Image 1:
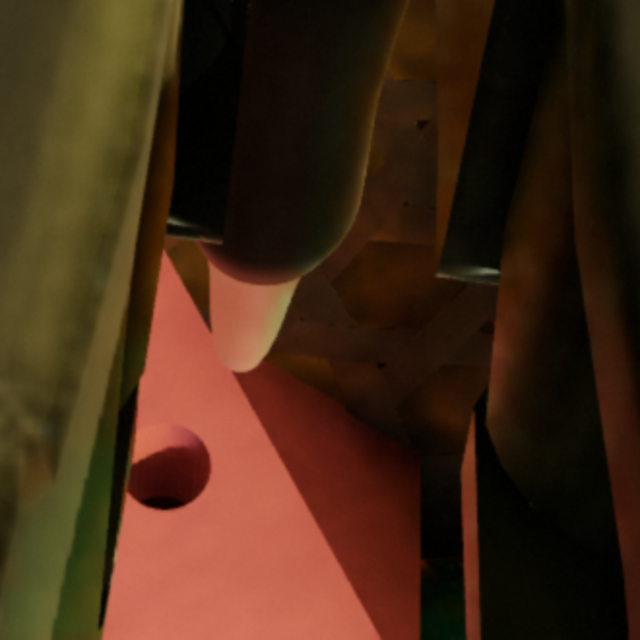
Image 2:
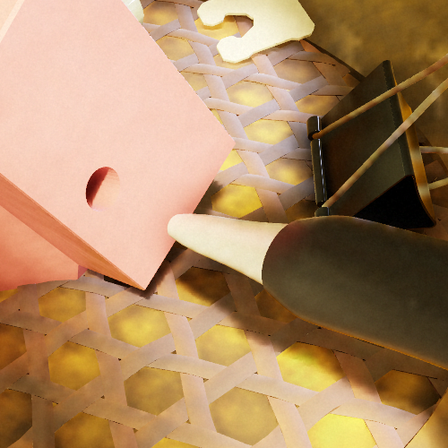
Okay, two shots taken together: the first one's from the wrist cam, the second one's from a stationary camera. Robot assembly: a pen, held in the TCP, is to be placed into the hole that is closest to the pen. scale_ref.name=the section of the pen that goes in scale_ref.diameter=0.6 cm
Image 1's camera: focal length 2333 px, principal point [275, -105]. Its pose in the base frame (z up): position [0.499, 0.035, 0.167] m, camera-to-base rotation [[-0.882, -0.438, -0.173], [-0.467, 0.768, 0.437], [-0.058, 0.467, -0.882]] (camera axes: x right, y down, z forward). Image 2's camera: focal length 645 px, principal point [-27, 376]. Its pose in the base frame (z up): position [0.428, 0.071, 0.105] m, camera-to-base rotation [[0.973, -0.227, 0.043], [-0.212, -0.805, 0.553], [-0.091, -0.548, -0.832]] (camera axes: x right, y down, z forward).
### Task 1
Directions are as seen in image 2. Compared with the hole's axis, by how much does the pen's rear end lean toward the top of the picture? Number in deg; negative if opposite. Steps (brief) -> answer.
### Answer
Leading end at [174, 225]
30 mm back along its center line: [409, 294]
If it were straight, that would be at [416, 289]
The difference has a component of 6.8 px toward the bottom of the picture
At about 11.72 px/mm, that's 6.8 / 11.72 = 0.6 mm
Its rear end leans asin(0.6 / 30) = 1° that way, so its leading end points toward the top of the picture
=> -1
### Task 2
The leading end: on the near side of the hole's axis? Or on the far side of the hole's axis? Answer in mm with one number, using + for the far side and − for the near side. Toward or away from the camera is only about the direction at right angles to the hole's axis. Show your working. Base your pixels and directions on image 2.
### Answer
Image 2: leading end at [174, 225], hole at [103, 189]
Image 1: leading end at [239, 353], hole at [164, 466]
Let g be the gap along the axis, d the offset away from image 2's camera, and s the offset downward in image 2
s ≈ 2.4 mm
In image 2 it looks 9.9 mm out along the axis: 0.65 g + 0.76 d - 0.01 s = 9.9
In image 1 it looks 4.5 mm across the axis (right is positive): -0.76 d + 0.64 s = 4.5
Solving: g = 19.8 mm, d = -3.9 mm
=> -3.9
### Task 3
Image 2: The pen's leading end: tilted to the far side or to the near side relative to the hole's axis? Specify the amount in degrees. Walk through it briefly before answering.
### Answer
If it were straight, the pen would be seen about 47° from end-on
It's seen about 46° from end-on
Its rear end leans 47 - 46 = 1° to the near side, so its leading end points to the far side
=> 1° to the far side
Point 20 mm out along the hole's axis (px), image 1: [171, 338]
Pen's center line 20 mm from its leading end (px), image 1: [266, 200]
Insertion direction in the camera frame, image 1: [-0.06, 0.61, 0.79]
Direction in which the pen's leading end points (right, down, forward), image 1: [-0.09, 0.61, 0.79]
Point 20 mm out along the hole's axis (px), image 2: [202, 212]
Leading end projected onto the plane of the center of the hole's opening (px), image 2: [79, 200]
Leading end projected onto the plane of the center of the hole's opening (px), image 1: [226, 477]
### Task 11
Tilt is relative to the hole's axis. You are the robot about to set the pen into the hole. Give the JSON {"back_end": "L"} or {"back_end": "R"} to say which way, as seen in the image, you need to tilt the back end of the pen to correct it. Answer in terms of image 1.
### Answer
{"back_end": "L"}
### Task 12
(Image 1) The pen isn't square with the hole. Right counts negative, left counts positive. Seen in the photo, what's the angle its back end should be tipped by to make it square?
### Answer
2°
